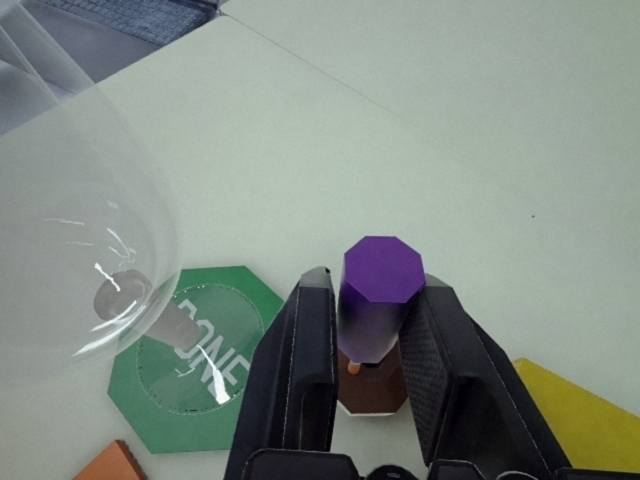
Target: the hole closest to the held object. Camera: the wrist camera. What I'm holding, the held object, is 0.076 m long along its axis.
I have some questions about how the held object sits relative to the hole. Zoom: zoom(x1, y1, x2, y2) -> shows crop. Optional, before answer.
zoom(280, 300, 410, 430)
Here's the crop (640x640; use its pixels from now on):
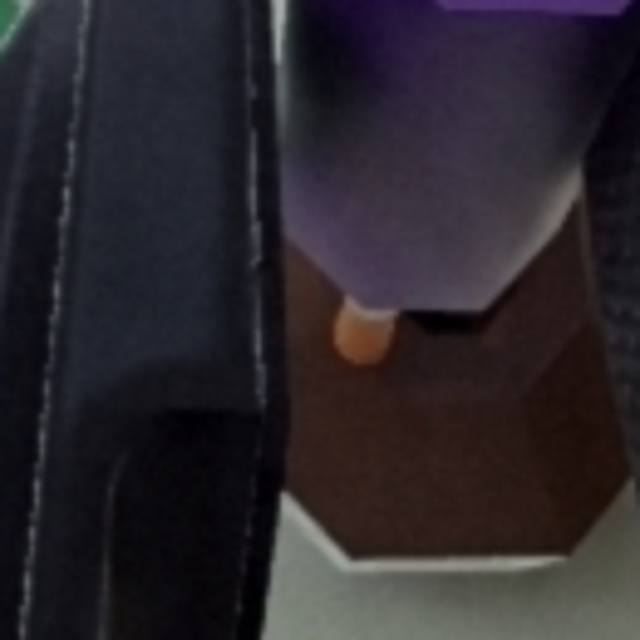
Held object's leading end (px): (360, 341)
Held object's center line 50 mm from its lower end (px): (440, 78)
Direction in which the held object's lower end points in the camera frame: [-0.02, 0.60, 0.80]
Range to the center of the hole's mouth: 15.4 cm
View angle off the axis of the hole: 12 degrees

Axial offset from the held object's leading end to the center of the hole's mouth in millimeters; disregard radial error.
Can't tell exactly when looking along the axis: probably 0 to 7 mm. A side view would help.
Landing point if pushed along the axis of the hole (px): (358, 345)

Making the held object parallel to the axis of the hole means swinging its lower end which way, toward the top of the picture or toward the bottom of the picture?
Up

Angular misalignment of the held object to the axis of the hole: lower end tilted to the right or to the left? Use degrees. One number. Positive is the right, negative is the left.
-3

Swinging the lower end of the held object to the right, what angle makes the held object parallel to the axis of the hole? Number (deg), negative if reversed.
3

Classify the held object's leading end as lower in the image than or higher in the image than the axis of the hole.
Lower

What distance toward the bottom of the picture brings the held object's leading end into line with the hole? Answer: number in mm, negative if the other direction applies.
-6.6
